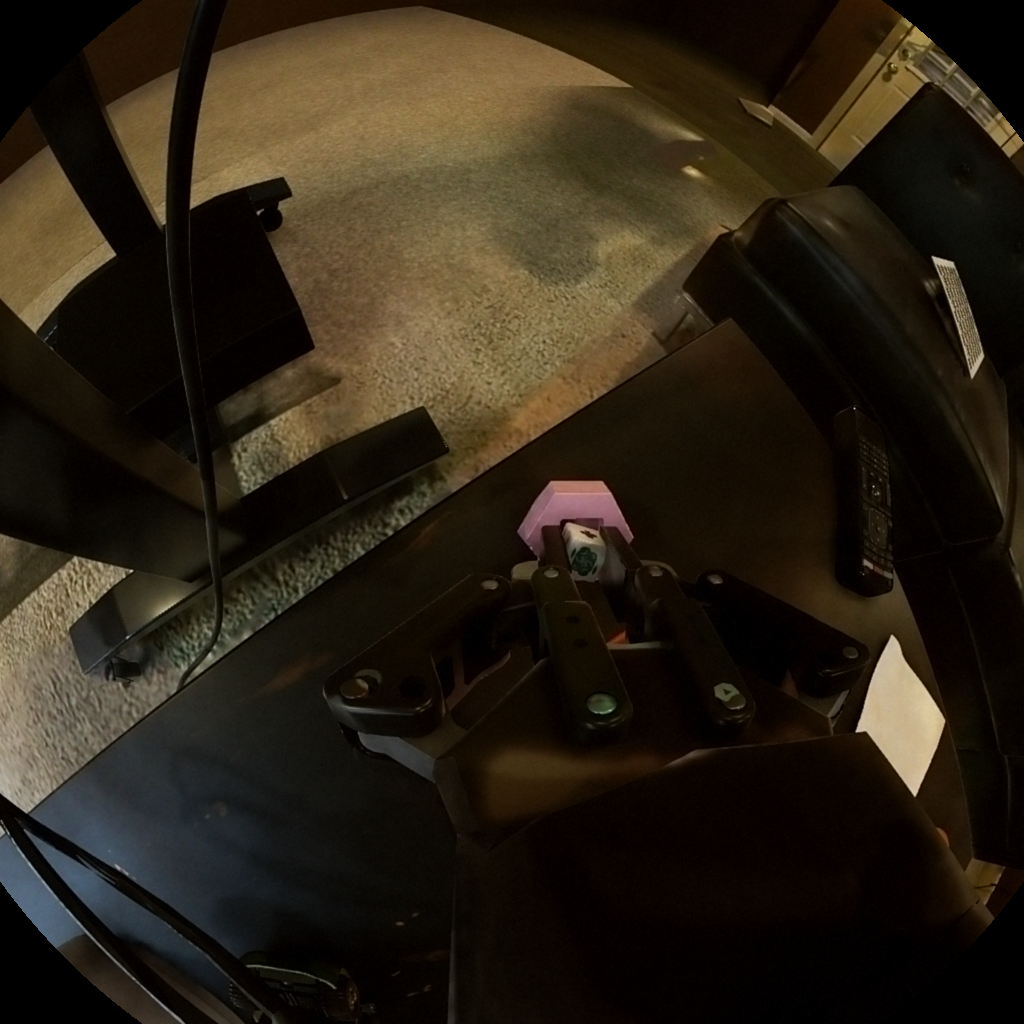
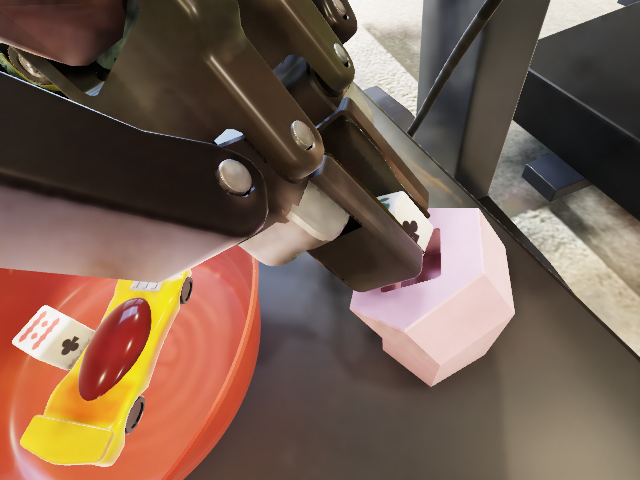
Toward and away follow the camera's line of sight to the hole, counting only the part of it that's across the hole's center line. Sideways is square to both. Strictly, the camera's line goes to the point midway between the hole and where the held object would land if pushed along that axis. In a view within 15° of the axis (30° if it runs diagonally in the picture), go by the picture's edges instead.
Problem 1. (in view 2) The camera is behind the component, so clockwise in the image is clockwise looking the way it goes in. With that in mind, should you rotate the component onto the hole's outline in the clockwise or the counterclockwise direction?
Rotate it in the counterclockwise direction.

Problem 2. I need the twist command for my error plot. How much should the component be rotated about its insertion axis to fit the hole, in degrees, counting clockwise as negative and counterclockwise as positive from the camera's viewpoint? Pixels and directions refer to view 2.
19°

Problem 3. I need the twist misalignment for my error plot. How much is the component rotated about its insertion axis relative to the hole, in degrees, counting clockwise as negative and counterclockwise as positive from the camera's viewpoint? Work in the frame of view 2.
-19°

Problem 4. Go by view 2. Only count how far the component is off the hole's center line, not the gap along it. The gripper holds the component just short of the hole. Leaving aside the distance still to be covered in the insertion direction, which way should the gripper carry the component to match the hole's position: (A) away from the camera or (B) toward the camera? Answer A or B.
B
